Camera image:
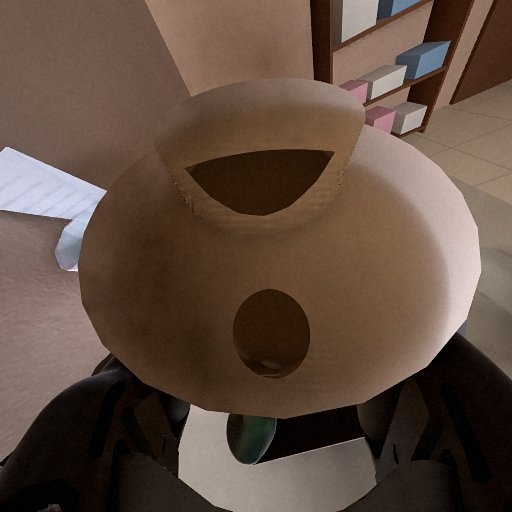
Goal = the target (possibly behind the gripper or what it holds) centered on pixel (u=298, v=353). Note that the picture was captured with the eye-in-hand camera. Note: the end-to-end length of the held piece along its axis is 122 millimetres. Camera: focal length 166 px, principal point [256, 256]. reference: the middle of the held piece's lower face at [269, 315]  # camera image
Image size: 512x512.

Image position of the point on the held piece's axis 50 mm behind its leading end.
[268, 295]
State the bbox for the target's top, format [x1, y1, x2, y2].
[225, 274, 433, 469]
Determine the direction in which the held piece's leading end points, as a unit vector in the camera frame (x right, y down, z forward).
[0.09, 0.51, 0.86]
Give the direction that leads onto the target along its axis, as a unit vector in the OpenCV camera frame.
[0.33, 0.57, 0.75]
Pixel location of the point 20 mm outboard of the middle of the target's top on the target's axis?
[295, 350]
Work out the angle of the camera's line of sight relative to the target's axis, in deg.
10°
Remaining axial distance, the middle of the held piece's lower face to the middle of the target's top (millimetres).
Hard to tell from nearly end-on: about 62 to 83 mm. A look from the side would settle it.
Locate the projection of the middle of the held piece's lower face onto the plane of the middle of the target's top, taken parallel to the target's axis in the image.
[289, 336]
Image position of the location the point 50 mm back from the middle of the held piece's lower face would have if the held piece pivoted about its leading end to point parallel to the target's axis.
[243, 287]
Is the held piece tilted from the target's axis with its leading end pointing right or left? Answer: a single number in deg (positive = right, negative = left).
-14
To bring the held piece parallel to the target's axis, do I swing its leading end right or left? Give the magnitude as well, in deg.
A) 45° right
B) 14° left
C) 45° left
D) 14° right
D
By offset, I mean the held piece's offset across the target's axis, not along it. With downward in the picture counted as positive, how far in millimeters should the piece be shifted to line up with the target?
+15.9 mm
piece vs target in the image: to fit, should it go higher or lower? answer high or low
low
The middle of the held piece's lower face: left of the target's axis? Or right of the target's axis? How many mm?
left, 7.7 mm
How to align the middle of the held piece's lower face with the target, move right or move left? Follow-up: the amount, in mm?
right, 7.7 mm
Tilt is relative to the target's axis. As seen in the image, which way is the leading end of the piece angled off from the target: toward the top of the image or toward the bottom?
top
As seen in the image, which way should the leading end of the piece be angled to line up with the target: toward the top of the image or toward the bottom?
bottom
